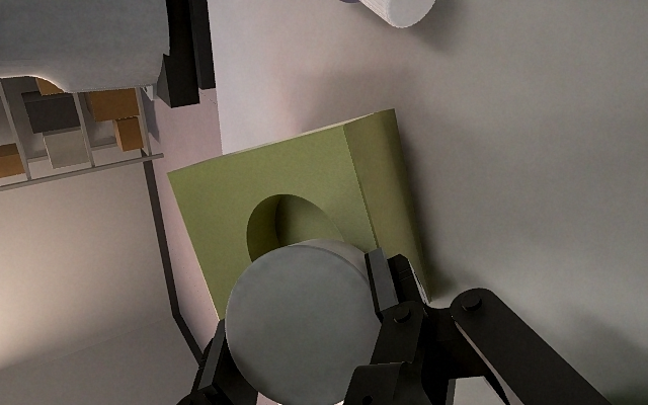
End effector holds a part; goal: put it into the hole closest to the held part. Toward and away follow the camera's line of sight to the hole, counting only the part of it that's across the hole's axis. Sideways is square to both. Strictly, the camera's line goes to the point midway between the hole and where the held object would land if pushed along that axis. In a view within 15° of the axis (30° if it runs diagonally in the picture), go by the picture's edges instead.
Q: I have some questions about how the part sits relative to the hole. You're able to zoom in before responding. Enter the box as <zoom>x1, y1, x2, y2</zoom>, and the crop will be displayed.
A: <zoom>160, 65, 500, 405</zoom>
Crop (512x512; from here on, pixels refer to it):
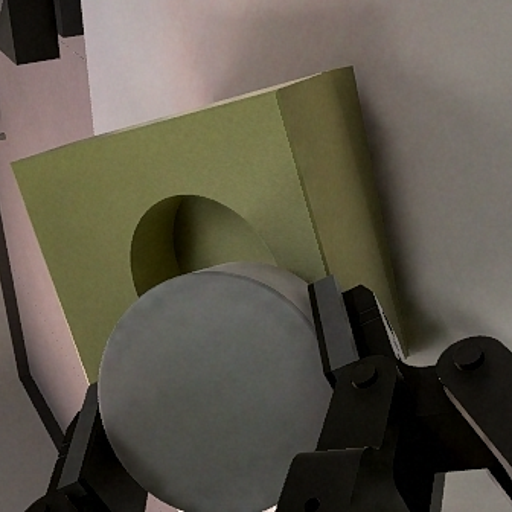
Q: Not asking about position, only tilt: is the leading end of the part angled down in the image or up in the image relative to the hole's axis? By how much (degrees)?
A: down, 2°
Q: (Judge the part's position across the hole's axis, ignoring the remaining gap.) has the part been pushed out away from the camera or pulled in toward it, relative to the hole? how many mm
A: pulled in toward the camera, 7 mm
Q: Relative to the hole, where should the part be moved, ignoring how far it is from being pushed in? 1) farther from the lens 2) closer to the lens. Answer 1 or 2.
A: 1
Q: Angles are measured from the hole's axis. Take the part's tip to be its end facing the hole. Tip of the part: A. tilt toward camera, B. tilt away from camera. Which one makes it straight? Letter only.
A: A
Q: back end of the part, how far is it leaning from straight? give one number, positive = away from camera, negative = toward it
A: -27°
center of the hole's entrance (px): (202, 283)
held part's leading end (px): (247, 361)
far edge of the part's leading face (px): (171, 418)
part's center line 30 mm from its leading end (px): (220, 387)
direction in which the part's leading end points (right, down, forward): [0.21, 0.01, 0.98]
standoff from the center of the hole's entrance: 13 mm
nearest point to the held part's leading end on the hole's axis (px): (176, 302)
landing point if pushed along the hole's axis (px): (270, 339)
